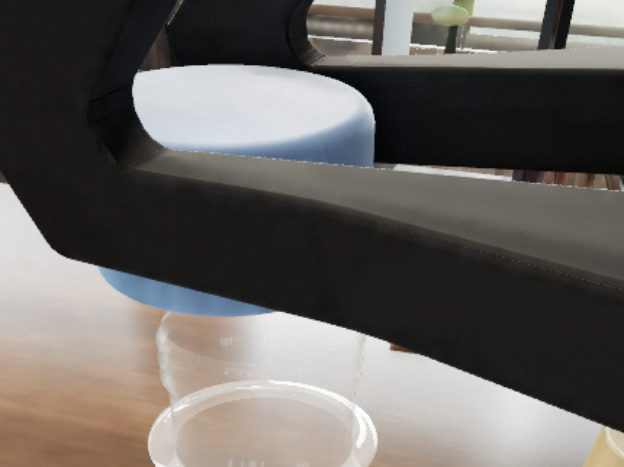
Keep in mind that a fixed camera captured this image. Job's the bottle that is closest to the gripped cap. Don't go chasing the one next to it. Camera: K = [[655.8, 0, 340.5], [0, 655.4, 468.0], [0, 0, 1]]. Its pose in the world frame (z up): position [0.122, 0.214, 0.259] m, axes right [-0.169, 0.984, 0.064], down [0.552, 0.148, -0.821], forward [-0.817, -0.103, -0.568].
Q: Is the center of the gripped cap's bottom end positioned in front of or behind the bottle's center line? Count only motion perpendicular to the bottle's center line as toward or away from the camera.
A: in front
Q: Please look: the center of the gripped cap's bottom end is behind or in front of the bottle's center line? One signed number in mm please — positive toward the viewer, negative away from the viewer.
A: 3.0
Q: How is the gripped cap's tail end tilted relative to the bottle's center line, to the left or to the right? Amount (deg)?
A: left, 3°
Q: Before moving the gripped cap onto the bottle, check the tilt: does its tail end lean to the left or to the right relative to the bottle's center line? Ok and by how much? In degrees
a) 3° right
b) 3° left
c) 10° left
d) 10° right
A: b
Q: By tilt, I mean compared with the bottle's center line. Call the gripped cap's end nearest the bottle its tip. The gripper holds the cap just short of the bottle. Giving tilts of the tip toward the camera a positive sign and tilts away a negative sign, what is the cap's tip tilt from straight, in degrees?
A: -9°
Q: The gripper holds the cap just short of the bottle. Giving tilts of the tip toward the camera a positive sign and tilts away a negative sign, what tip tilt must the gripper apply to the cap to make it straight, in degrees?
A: +9°
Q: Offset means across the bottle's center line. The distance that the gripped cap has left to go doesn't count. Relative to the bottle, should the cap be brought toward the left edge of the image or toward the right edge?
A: It should be brought toward the right edge.
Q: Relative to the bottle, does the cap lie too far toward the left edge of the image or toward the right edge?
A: It lies too far toward the left edge.
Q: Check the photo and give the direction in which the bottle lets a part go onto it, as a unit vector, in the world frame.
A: [0.00, 0.00, -1.00]
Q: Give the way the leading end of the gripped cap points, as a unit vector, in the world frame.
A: [-0.16, 0.02, -0.99]
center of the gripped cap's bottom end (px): [235, 250]
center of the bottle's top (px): [264, 325]
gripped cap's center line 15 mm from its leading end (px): [222, 106]
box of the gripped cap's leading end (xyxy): [97, 198, 369, 319]
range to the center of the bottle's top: 8.7 cm
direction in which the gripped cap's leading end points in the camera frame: [-0.02, 0.72, 0.69]
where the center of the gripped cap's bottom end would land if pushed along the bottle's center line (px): [238, 334]
